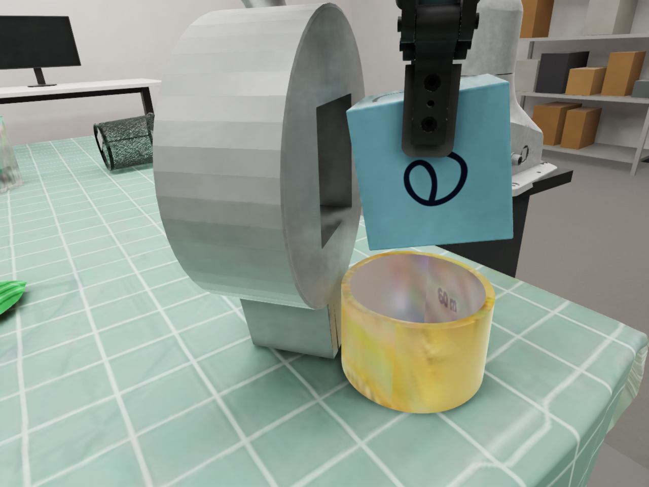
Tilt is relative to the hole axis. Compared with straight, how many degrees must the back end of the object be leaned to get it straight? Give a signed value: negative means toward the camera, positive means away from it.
-2°

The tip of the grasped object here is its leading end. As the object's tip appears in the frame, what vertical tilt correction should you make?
Tip tilted up
